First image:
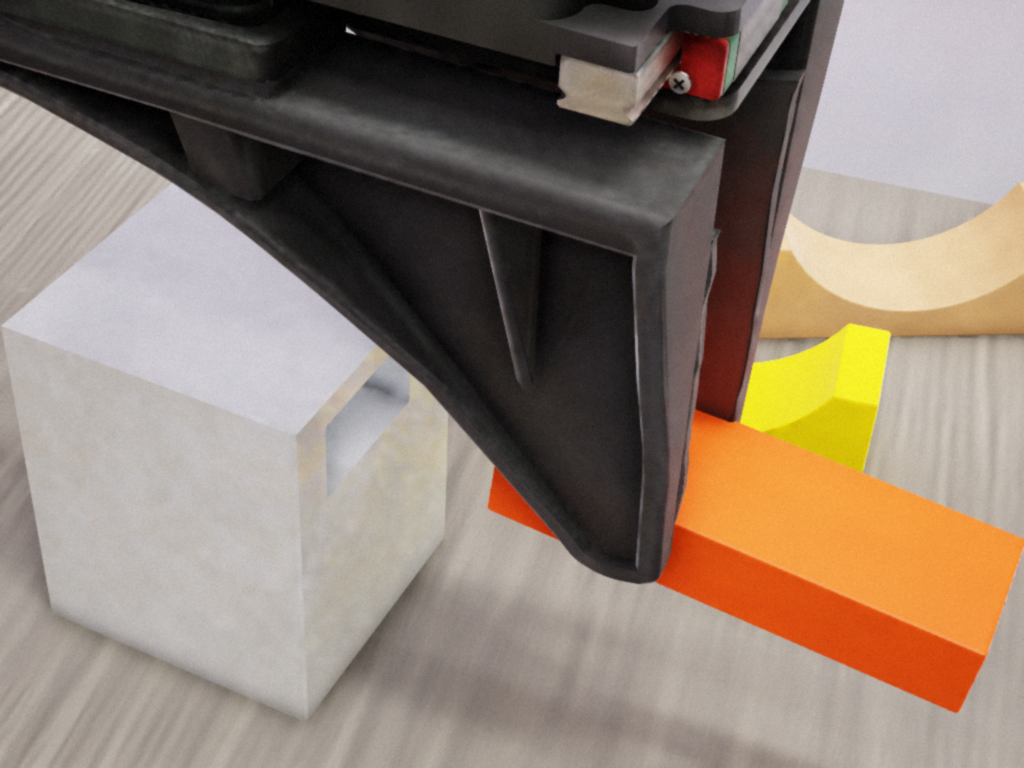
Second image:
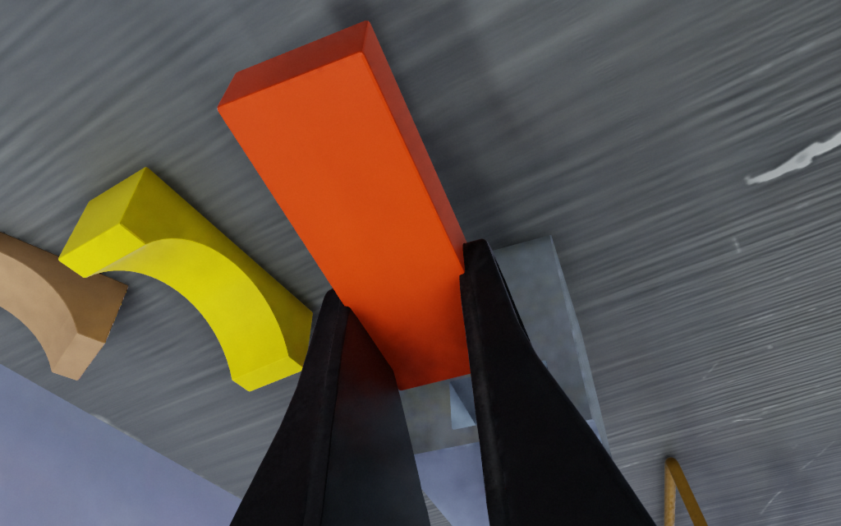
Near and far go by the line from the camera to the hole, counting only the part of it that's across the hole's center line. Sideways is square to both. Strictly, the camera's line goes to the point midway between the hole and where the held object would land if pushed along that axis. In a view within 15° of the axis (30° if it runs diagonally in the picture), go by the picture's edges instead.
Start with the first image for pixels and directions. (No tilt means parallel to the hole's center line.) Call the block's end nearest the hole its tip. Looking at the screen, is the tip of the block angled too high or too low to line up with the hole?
Too high
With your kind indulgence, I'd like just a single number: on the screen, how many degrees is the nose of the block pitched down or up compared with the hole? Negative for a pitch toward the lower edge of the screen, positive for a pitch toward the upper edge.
+3°
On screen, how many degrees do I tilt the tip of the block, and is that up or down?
3°, down
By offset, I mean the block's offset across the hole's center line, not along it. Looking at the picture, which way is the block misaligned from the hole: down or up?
Up
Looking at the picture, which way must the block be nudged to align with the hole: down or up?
Down
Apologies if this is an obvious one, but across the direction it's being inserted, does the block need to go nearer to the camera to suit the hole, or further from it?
nearer
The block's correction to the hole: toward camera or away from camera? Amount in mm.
Toward camera, 1.0 mm.
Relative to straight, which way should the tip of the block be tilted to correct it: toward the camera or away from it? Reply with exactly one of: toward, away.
away
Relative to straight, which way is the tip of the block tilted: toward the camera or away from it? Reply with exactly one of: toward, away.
toward
